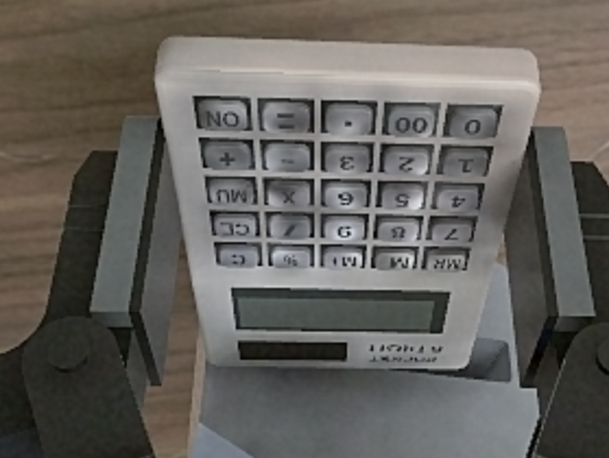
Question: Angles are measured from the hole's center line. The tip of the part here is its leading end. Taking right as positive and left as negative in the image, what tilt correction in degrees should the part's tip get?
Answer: -9°

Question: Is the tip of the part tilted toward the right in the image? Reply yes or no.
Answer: yes

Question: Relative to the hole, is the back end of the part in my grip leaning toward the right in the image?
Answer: No

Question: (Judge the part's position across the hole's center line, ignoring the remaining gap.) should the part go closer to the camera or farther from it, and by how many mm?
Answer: farther from the camera, 10 mm

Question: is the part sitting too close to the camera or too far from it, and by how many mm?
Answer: too close to the camera, 10 mm

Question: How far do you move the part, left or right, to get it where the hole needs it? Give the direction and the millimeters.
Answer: 9 mm right

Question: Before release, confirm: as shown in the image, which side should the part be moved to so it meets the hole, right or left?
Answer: Right

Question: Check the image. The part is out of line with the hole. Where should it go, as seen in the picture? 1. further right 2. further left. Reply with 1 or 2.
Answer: 1

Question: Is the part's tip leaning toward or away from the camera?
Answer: It's leaning away from the camera.
